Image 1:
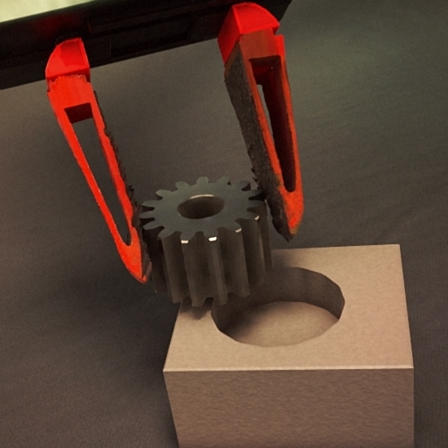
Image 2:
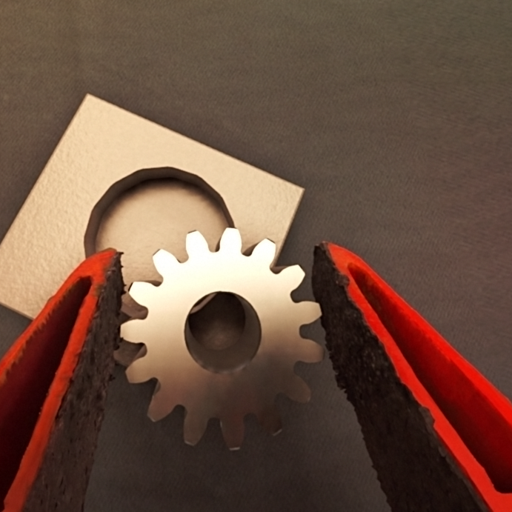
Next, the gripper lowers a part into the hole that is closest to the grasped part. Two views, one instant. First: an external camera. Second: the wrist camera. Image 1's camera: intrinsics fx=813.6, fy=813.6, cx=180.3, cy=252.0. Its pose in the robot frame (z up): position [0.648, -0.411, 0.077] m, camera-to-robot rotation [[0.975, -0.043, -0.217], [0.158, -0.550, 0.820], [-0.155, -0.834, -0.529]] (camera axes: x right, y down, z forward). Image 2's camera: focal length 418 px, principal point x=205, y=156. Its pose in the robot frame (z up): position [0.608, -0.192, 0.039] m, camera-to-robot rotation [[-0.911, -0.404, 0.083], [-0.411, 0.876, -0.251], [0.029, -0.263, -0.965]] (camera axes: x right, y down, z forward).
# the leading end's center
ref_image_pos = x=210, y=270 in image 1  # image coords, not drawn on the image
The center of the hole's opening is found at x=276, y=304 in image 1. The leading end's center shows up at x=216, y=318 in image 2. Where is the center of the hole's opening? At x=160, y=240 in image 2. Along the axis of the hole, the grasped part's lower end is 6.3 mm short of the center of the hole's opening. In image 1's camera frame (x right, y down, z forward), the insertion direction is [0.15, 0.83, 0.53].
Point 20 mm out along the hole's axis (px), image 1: x=271, y=253
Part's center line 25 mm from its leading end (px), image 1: x=201, y=207
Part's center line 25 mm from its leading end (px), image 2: x=222, y=331
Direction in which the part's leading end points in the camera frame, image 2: [-0.02, 0.27, 0.96]
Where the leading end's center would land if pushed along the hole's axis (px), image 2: x=215, y=315
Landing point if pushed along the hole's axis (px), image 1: x=213, y=285
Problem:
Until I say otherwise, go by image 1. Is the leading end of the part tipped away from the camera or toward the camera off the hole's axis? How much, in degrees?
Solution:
0°
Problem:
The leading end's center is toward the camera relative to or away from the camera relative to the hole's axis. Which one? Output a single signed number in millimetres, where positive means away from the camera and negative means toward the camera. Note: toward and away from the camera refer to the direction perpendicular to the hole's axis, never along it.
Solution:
+16
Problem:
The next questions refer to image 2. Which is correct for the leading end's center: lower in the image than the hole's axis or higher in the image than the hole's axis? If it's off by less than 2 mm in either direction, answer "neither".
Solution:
Lower
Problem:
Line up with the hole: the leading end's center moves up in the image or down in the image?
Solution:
Up
